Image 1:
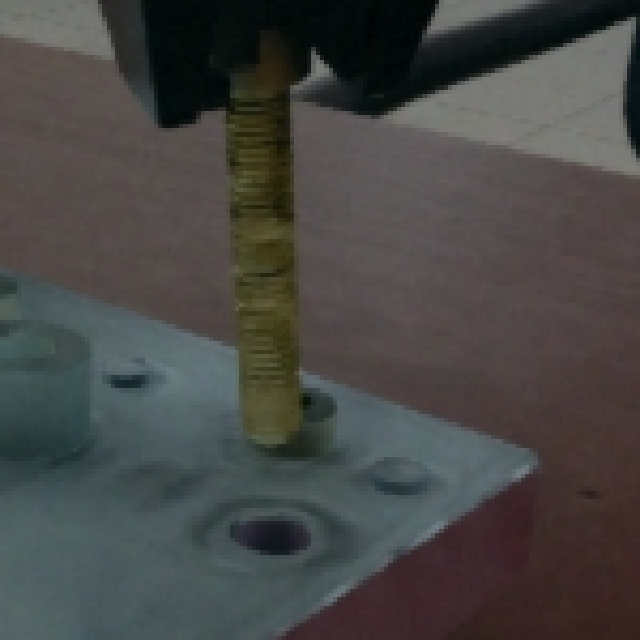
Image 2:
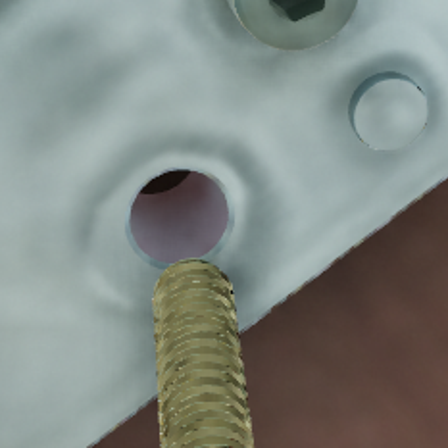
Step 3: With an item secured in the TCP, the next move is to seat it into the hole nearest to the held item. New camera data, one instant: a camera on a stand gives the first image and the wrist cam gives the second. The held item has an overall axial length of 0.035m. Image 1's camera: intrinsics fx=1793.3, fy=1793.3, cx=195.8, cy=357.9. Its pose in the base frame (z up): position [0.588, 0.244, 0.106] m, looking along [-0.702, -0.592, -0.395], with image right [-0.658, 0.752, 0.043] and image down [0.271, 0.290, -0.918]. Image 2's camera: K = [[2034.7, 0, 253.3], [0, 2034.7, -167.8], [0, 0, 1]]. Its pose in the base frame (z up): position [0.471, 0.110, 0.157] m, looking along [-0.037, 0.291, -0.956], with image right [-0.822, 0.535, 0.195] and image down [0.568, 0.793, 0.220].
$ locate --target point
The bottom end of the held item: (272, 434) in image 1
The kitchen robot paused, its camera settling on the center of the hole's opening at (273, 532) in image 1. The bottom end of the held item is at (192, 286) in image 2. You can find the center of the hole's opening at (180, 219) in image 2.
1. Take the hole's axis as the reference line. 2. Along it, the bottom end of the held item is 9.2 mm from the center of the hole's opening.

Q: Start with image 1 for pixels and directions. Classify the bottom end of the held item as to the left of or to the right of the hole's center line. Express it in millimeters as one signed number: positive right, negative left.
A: -0.6
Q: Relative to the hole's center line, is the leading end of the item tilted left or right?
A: Right
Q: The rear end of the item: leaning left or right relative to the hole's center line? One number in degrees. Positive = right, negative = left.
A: -5
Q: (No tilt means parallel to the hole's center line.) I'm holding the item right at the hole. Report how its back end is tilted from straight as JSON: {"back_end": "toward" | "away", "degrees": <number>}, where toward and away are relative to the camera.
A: {"back_end": "toward", "degrees": 5}
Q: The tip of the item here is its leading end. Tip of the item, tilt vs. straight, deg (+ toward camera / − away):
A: -5°
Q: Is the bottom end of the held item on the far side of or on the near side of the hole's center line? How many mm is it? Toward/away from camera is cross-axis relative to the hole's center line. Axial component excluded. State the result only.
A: 0.6 mm to the near side
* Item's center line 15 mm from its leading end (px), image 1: (265, 264)
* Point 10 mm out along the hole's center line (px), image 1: (280, 422)
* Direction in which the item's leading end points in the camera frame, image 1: [0.06, 0.88, 0.47]
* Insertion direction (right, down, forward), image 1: [-0.04, 0.92, 0.39]
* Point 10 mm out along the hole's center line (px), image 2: (206, 285)
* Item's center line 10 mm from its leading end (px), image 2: (200, 373)
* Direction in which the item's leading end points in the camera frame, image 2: [-0.07, -0.28, 0.96]
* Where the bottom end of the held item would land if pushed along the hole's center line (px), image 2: (169, 224)
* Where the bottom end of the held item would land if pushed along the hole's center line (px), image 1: (266, 535)
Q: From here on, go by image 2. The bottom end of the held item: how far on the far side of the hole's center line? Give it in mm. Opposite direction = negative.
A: 0.1
